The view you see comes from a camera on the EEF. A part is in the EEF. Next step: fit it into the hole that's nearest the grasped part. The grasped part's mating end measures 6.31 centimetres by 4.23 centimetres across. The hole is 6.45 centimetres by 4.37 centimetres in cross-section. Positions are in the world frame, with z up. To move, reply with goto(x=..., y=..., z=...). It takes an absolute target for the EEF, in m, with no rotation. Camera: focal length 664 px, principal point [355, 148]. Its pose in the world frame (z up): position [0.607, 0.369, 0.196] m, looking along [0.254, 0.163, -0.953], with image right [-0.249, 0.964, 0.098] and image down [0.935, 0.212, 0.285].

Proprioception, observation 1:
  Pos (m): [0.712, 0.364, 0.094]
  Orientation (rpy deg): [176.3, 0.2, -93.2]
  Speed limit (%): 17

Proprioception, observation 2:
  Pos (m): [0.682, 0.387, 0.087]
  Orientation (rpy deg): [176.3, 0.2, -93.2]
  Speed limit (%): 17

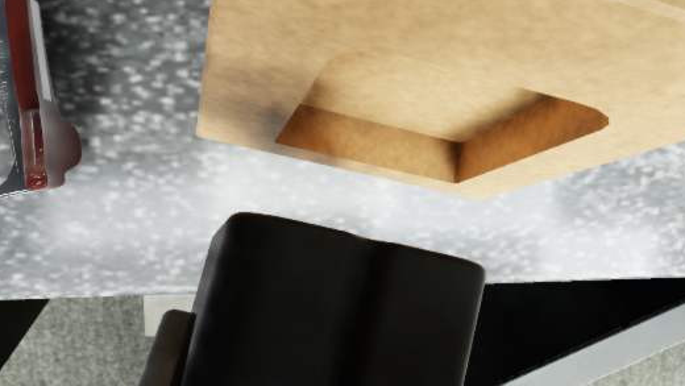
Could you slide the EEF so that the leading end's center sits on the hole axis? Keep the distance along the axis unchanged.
goto(x=0.675, y=0.397, z=0.099)

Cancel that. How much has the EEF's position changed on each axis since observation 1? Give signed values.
[-0.030, 0.023, -0.007]

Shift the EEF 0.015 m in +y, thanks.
goto(x=0.682, y=0.402, z=0.087)
